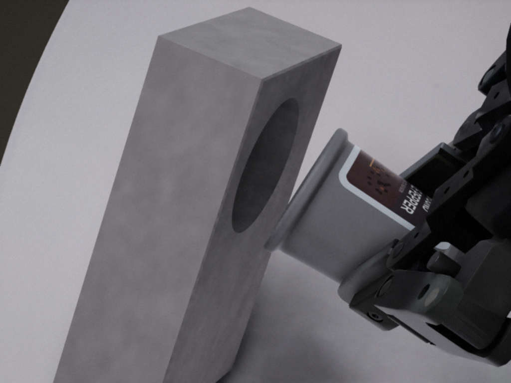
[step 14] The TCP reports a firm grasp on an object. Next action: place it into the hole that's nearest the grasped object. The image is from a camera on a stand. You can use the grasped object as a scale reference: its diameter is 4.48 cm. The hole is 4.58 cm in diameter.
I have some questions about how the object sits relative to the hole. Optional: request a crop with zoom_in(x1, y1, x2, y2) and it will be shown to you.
zoom_in(150, 10, 450, 310)
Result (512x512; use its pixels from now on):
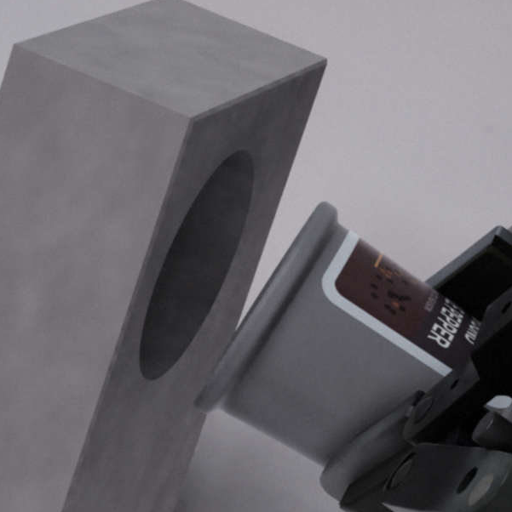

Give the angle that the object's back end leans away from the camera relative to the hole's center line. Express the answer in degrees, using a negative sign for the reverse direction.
14.7

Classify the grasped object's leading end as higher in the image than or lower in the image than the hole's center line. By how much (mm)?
lower, 2 mm

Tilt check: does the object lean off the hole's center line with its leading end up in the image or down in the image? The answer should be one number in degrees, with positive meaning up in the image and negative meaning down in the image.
9.9

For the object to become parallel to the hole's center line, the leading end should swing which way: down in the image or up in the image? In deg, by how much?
down, 9.9°

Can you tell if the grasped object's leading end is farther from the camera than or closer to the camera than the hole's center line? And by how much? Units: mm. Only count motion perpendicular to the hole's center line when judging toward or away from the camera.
farther, 3 mm

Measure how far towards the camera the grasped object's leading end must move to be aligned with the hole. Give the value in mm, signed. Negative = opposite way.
3
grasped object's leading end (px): [254, 300]
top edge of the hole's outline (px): [247, 151]
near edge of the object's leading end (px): [254, 306]
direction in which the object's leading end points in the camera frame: [-0.84, -0.55, 0.00]
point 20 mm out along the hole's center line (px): [295, 308]
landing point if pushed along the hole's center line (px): [197, 275]
